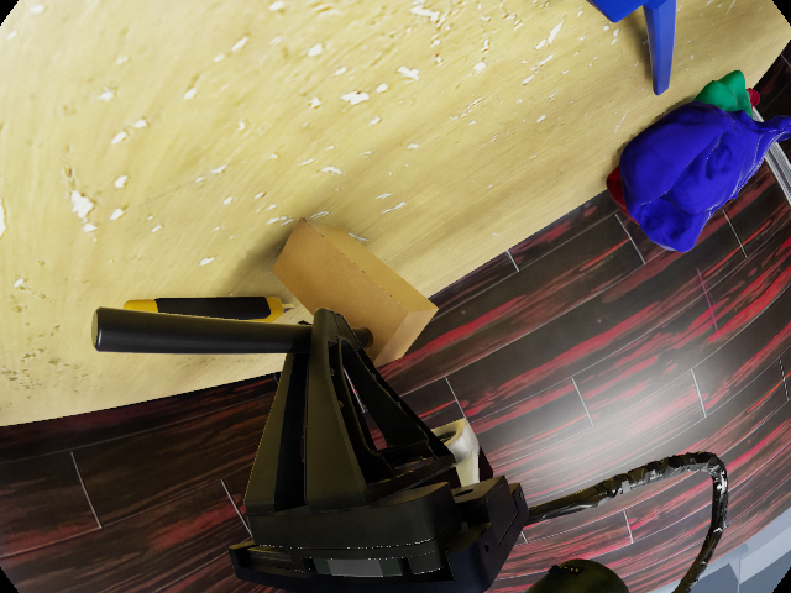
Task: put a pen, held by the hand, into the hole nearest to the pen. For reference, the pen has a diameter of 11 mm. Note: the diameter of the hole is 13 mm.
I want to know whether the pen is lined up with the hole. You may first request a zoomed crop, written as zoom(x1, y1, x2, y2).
zoom(300, 280, 430, 410)
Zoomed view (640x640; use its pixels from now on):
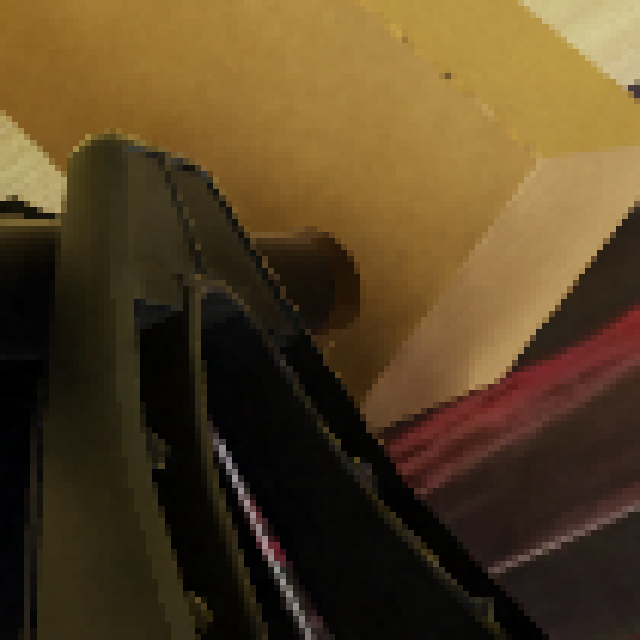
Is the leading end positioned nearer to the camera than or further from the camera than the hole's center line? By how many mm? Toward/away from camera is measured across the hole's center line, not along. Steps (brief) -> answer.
Leading end at x=294, y=290, hole at x=306, y=289
Gap along the axis ≈ 3.6 mm
Pushed straight in, it lands at x=313, y=286
Its miss has a component of 7.5 px nearer to the camera
Scale that way ≈ 8.35 px/mm
Offset = 7.5 / 8.35 = 0.9 mm
Answer: 0.9 mm nearer
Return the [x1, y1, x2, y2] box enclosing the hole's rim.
[253, 226, 361, 351]
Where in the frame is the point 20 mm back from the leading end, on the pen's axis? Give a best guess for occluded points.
x=171, y=289
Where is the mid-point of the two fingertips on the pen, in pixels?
x=85, y=202
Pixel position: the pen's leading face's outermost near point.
x=340, y=279
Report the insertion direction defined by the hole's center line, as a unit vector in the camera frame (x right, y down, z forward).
[0.43, -0.01, 0.90]
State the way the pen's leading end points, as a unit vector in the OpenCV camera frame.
[0.46, 0.11, 0.88]
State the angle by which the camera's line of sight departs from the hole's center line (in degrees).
32
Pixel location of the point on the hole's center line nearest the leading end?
x=287, y=293
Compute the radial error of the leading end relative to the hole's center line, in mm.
0.9
